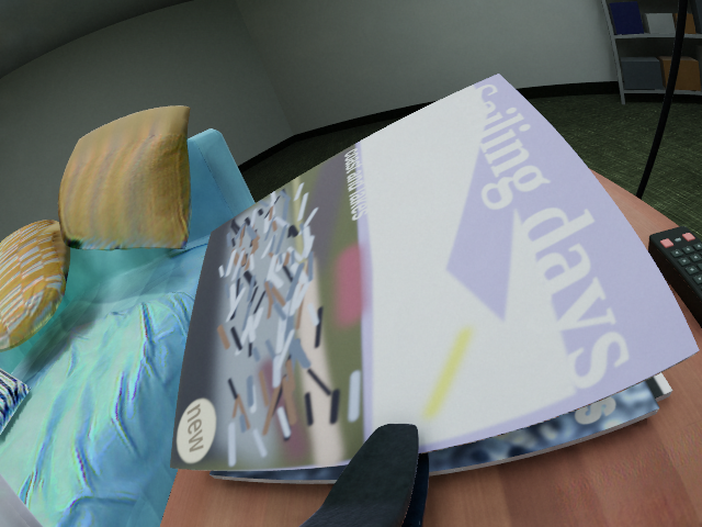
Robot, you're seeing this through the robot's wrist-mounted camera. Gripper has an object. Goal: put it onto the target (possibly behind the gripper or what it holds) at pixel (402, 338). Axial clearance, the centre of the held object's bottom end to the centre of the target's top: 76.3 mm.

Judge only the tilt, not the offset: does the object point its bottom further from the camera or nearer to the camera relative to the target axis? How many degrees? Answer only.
further, 18°
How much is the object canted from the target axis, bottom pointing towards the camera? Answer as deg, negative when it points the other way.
-18
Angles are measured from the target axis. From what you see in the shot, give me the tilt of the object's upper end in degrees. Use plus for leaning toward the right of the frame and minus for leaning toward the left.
-15°
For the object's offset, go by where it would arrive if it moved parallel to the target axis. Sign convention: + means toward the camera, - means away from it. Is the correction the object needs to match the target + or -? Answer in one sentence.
The correction is -.
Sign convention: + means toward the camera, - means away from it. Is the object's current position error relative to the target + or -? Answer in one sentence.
The error is +.
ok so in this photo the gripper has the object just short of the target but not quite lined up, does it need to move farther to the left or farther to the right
farther to the right
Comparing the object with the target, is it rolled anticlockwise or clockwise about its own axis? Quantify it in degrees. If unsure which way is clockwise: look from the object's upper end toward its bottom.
clockwise, 2°
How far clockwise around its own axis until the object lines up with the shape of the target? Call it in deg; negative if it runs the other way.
-2
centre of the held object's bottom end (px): [345, 266]
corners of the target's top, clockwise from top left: [264, 295], [535, 218], [670, 401], [193, 487]
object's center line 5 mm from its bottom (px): [340, 261]
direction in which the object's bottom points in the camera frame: [0.52, 0.51, 0.69]
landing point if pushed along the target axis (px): [387, 360]
